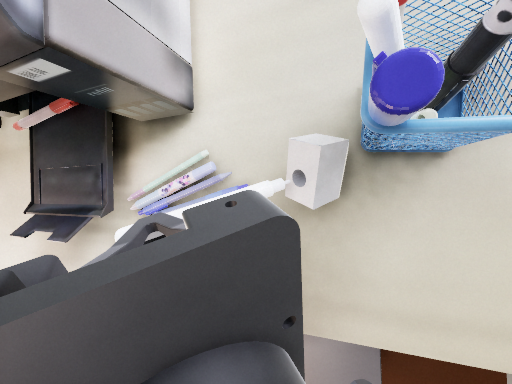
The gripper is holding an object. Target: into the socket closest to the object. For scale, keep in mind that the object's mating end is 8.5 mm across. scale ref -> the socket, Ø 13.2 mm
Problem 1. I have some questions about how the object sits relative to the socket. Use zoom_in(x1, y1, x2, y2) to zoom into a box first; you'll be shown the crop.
zoom_in(240, 120, 340, 220)
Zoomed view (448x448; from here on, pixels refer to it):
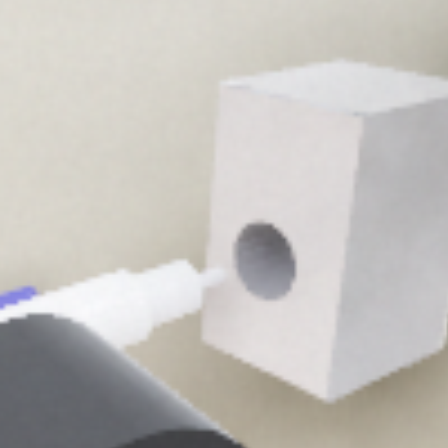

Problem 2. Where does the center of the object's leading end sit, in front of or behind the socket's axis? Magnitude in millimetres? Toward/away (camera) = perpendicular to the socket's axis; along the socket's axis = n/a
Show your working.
Leading end at [224, 273], socket at [263, 261]
Gap along the axis ≈ 2.0 mm
Pushed straight in, it lands at [233, 270]
Its miss has a component of 32.2 px away from the viewer
Scale that way ≈ 4.35 px/mm
Offset = 32.2 / 4.35 = 7.4 mm
So: 7.4 mm behind

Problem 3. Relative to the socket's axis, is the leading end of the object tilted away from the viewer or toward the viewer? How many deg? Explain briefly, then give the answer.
Leading end at [224, 273]
20 mm back along its center line: [121, 308]
If it were straight, that would be at [135, 302]
The difference has a component of 18.6 px away from the viewer
At about 3.89 px/mm, that's 18.6 / 3.89 = 4.8 mm
Its back end leans asin(4.8 / 20) = 14° that way, so its leading end points toward the viewer
So: 14° toward

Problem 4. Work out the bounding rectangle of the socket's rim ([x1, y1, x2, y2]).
[233, 221, 296, 301]

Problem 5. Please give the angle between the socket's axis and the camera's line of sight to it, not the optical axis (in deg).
44

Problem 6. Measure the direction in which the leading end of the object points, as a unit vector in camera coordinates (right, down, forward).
[0.88, -0.30, 0.35]

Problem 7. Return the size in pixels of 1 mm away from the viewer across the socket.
4.5
